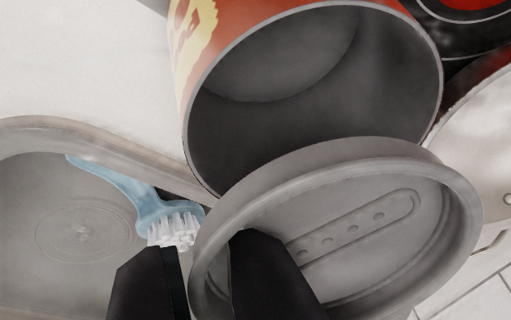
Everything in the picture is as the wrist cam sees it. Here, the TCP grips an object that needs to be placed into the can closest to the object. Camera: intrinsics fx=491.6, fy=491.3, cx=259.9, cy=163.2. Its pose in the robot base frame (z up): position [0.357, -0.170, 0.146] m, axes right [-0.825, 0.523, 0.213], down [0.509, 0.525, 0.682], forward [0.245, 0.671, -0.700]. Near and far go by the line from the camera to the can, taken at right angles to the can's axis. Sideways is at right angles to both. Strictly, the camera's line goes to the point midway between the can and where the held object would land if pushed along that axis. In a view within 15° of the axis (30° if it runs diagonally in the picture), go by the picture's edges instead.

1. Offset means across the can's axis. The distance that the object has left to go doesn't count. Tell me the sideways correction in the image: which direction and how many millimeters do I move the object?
Right, 8 mm
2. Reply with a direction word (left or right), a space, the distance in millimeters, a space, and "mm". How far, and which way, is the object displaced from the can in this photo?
left 8 mm
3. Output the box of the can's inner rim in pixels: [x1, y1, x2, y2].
[186, 4, 438, 212]
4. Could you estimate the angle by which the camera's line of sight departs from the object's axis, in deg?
56°
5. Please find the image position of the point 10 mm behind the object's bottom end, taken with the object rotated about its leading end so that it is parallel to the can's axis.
(339, 272)
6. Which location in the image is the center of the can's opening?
(316, 126)
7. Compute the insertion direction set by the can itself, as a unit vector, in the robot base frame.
[0.00, 0.00, -1.00]
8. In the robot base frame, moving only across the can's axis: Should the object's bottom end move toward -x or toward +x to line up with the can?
-x
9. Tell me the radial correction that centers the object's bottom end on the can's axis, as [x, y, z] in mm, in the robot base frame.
[-10.6, -10.3, 0.0]
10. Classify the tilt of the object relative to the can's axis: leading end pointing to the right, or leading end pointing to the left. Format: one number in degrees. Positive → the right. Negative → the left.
-1
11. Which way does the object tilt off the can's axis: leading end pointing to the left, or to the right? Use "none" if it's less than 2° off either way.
none
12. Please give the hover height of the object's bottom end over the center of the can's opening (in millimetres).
22 mm
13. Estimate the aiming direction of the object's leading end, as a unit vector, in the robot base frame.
[0.01, 0.00, -1.00]
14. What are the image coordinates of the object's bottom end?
(325, 236)
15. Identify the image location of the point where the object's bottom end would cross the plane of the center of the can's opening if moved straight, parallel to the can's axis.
(299, 170)
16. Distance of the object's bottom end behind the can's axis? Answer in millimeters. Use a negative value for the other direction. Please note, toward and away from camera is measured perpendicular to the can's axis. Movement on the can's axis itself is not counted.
+12
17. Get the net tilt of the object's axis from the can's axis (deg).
1°
